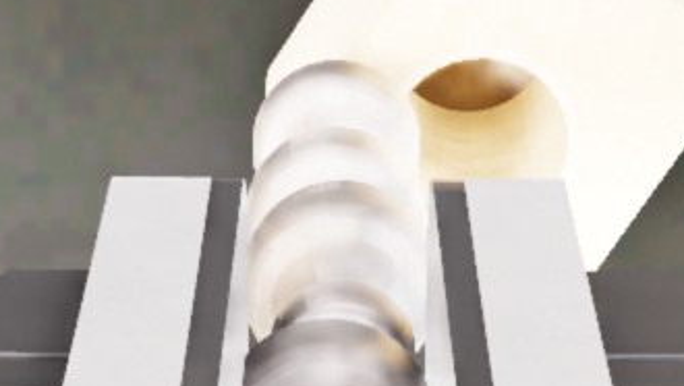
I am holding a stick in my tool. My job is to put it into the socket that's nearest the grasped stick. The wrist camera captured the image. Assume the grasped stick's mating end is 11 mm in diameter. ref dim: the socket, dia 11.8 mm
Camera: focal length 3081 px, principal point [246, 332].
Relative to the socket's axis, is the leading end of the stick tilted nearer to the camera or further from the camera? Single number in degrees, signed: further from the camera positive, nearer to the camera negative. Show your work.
Leading end at [336, 138]
30 mm back along its center line: [335, 282]
If it were straight, that would be at [331, 318]
The difference has a component of 34.9 px nearer to the camera
At about 16.13 px/mm, that's 34.9 / 16.13 = 2.2 mm
Its tail end leans asin(2.2 / 30) = 4° that way, so its leading end points further from the camera
Answer: 4
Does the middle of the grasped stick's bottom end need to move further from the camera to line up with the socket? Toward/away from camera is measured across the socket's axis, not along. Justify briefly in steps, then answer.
Leading end at [336, 138], socket at [479, 143]
Gap along the axis ≈ 0.4 mm
Pushed straight in, it lands at [336, 135]
Its miss has a component of 13.4 px nearer to the camera
Scale that way ≈ 14.21 px/mm
Offset = 13.4 / 14.21 = 0.9 mm
Answer: yes
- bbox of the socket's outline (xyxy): [391, 58, 568, 225]
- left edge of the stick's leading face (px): [253, 141]
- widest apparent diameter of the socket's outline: 178 px
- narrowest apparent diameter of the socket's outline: 166 px
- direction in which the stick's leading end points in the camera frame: [0.03, -0.33, 0.94]
